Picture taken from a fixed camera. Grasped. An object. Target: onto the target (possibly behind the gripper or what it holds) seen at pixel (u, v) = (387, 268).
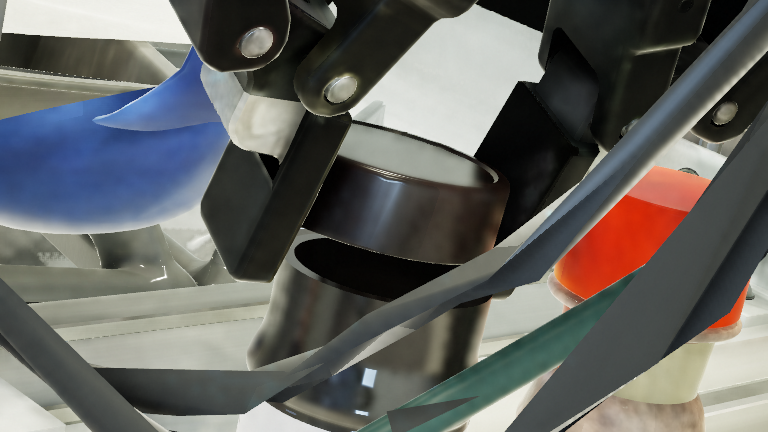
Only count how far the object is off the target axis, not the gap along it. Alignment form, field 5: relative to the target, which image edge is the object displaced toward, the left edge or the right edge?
Left edge
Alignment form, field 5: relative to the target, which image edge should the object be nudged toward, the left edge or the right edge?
Right edge
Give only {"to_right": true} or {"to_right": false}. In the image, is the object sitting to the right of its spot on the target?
{"to_right": false}
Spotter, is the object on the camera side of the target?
Yes
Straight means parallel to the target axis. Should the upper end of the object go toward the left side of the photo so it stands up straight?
Yes
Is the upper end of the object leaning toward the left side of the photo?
No
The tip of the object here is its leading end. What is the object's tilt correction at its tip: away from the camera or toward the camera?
The tip needs 2° away from the camera.
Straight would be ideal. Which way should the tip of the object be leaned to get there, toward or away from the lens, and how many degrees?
Away from the lens, 2°
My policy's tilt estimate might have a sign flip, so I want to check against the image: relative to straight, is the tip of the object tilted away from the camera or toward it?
The tip is tilted toward the camera.
